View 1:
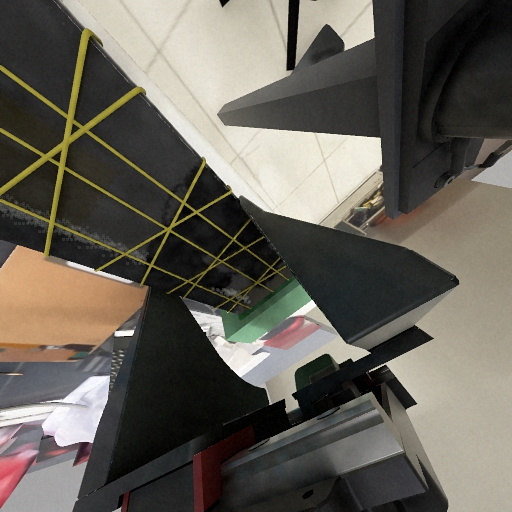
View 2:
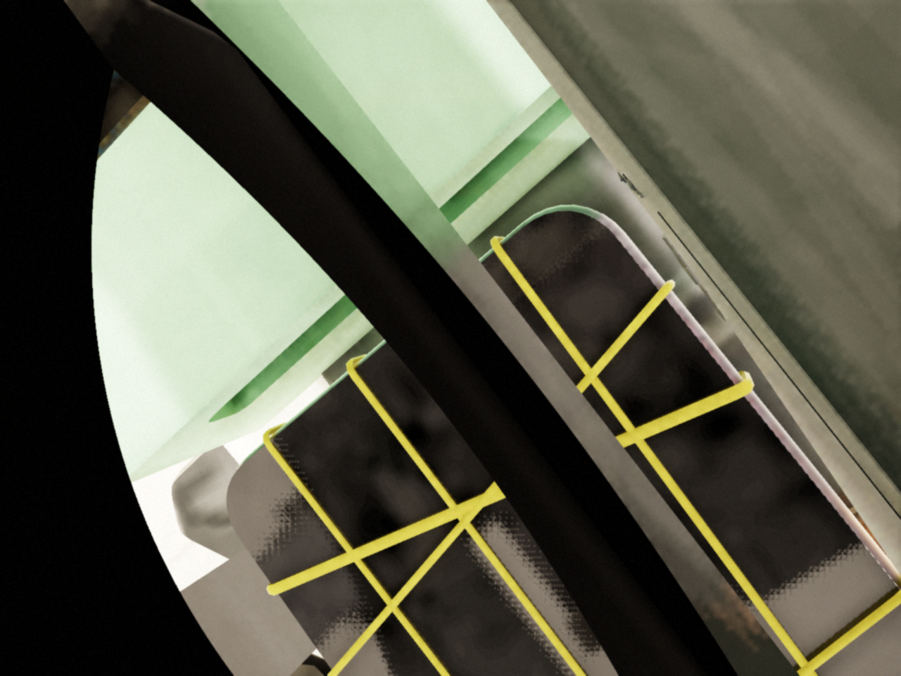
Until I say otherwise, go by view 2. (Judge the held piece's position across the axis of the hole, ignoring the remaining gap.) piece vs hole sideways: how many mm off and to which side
8.0 mm, left

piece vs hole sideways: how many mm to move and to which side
8.0 mm, right
